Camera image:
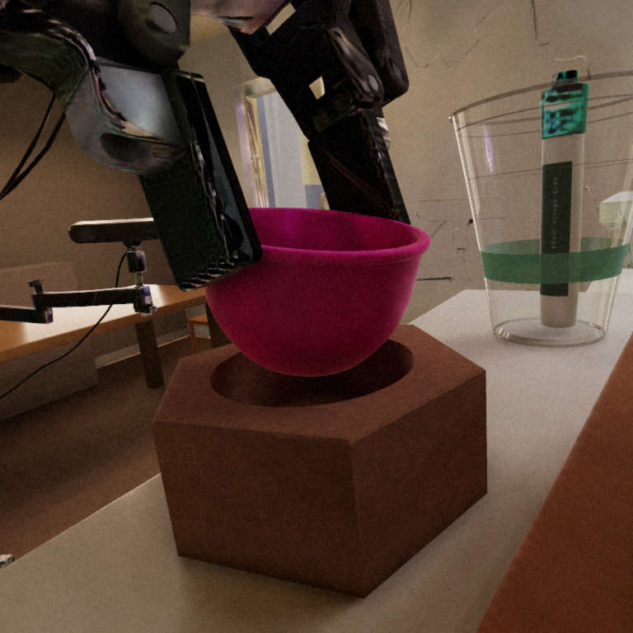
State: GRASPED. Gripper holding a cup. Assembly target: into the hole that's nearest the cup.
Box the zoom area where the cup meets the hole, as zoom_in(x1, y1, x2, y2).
zoom_in(130, 150, 490, 510)
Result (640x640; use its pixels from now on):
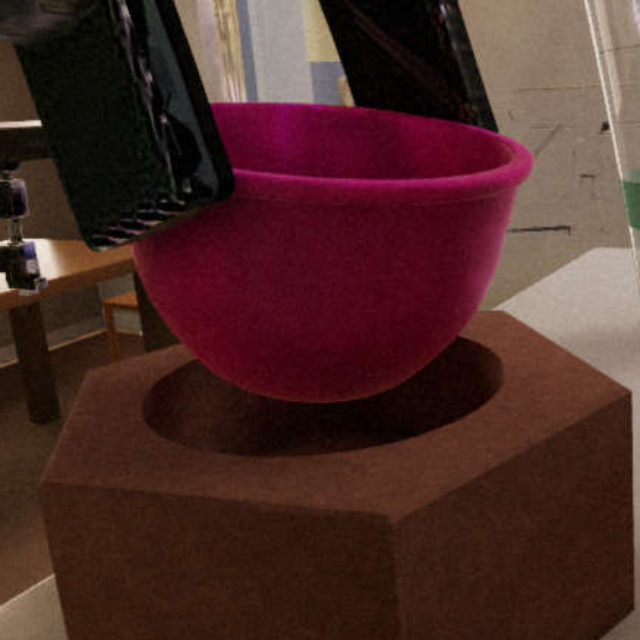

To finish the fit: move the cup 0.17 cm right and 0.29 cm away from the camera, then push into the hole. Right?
No. That move goes the wrong way. Tilt the cup's top 9° left and 9° away from the camera, pivoting on its bottom. Shift the cup 0.17 cm right and 0.29 cm toward the camera. Then guide it straight in.
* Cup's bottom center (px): [308, 351]
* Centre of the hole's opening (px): [322, 377]
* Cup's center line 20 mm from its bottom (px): [316, 231]
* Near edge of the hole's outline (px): [332, 453]
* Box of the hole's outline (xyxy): [141, 325, 504, 456]
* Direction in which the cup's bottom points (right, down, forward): [-0.07, 0.93, 0.37]
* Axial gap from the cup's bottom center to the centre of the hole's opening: 0.35 cm
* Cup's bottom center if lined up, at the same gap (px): [320, 356]
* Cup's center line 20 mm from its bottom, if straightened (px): [294, 227]
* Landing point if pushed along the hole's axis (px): [311, 372]
